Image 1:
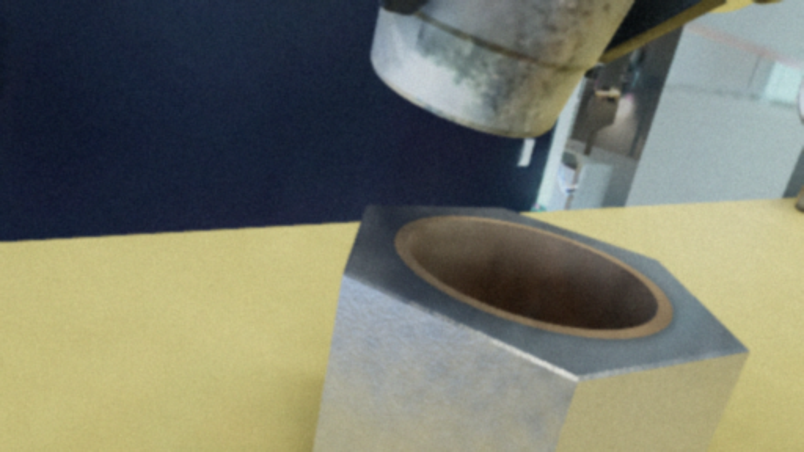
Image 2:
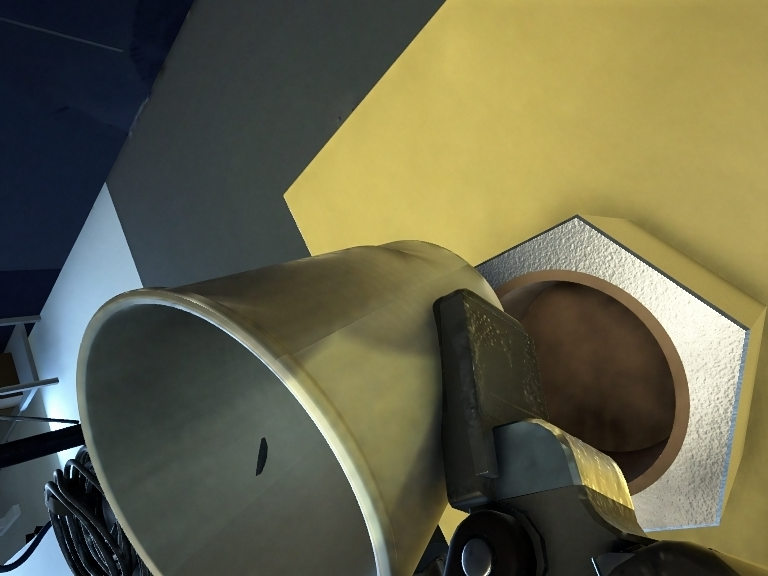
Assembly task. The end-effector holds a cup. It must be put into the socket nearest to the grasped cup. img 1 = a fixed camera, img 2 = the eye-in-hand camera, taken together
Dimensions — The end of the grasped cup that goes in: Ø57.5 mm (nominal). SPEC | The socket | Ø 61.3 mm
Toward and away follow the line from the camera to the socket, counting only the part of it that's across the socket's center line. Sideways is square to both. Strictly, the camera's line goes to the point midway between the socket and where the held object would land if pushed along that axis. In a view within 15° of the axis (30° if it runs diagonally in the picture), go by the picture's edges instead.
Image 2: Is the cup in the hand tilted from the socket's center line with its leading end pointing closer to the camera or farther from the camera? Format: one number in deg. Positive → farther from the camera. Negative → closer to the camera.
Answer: 1
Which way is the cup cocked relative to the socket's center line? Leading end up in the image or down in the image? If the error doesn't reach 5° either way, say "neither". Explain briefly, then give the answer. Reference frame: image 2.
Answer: Leading end at (423, 329)
50 mm back along its center line: (299, 427)
If it were straight, that would be at (268, 366)
The difference has a component of 67.9 px down in the image
At about 5.42 px/mm, that's 67.9 / 5.42 = 12.5 mm
Its rear end leans asin(12.5 / 50) = 14° that way, so its leading end points up in the image
Final answer: Up
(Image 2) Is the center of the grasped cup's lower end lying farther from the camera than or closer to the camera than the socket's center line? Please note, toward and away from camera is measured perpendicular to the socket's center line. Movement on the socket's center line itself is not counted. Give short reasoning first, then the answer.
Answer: Image 2: leading end at (423, 329), socket at (558, 385)
Image 1: leading end at (459, 93), socket at (528, 264)
Let g be the gap along the axis, d the offset away from image 2's camera, and s the offset downward in image 2
s ≈ -27.0 mm
In image 2 it looks 21.1 mm out along the axis: 0.43 g + 0.88 d + 0.18 s = 21.1
In image 1 it looks 37.0 mm out along the axis: 0.94 g - 0.24 d - 0.23 s = 37.0
Solving: g = 35.8 mm, d = 12.0 mm
Final answer: Farther
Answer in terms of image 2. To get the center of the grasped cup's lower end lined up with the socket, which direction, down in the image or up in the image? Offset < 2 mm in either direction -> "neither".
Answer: Down
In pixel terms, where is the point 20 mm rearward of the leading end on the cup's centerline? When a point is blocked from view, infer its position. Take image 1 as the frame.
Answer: (491, 15)
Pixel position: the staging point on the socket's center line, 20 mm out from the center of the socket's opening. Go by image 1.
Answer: (550, 187)
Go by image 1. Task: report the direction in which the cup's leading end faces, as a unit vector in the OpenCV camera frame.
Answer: [-0.32, 0.81, 0.50]
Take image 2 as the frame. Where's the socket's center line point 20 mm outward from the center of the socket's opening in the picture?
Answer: (529, 402)
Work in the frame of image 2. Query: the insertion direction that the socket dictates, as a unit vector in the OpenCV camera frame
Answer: [0.64, -0.07, 0.76]
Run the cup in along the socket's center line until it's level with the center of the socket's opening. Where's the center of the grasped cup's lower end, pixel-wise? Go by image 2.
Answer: (489, 314)
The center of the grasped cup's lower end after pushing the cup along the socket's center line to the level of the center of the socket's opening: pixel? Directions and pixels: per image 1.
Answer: (431, 224)
